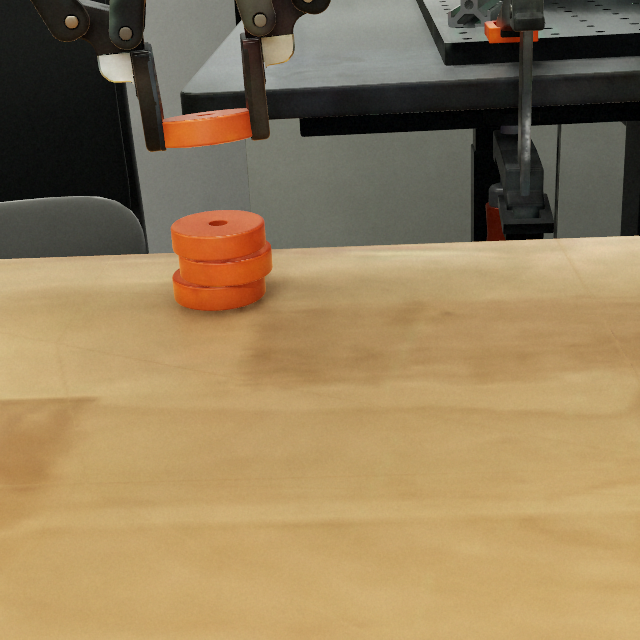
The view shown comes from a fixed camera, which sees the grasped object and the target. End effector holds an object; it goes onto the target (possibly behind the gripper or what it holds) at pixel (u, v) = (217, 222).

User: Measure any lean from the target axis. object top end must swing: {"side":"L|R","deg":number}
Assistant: {"side":"R","deg":3}
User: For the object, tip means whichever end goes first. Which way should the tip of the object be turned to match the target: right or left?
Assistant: Left
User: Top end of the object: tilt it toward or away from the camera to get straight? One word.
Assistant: toward
